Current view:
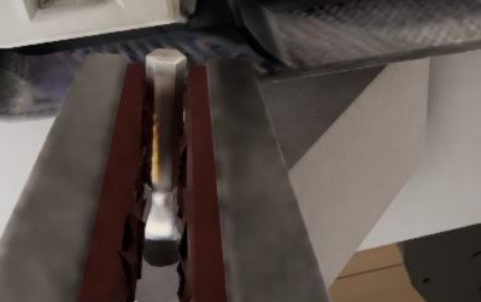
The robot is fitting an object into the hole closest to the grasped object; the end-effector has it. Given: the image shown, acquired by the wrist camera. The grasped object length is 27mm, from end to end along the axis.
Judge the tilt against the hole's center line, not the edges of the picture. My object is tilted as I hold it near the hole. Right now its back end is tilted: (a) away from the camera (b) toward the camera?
a
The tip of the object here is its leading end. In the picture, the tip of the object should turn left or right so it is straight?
right
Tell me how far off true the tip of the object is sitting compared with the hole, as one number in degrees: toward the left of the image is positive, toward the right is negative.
13°
